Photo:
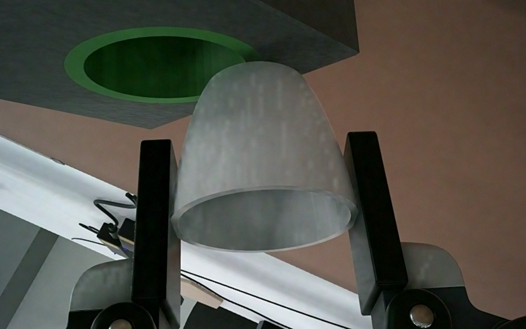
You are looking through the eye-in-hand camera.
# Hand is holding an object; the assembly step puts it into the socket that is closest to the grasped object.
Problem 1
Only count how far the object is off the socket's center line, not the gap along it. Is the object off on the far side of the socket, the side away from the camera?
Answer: No
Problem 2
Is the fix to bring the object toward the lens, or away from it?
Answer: Away from the lens, 2.1 mm.
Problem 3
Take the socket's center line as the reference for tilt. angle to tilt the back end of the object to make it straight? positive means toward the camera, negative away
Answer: -14°
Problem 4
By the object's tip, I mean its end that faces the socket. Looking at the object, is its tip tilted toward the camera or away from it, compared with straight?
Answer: away
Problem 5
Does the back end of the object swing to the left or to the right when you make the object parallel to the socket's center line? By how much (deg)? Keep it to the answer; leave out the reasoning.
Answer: 1° right
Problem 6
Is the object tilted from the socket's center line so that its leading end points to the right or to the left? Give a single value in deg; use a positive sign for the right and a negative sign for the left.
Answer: 1
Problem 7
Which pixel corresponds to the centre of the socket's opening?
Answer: [167, 71]
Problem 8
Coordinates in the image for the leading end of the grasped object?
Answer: [256, 92]
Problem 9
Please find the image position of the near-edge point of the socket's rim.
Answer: [158, 36]
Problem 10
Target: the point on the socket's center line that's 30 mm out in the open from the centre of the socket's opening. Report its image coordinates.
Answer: [170, 184]
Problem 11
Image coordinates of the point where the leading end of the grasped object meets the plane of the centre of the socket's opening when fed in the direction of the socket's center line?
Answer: [254, 65]
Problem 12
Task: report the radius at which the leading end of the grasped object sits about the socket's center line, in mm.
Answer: 22.9
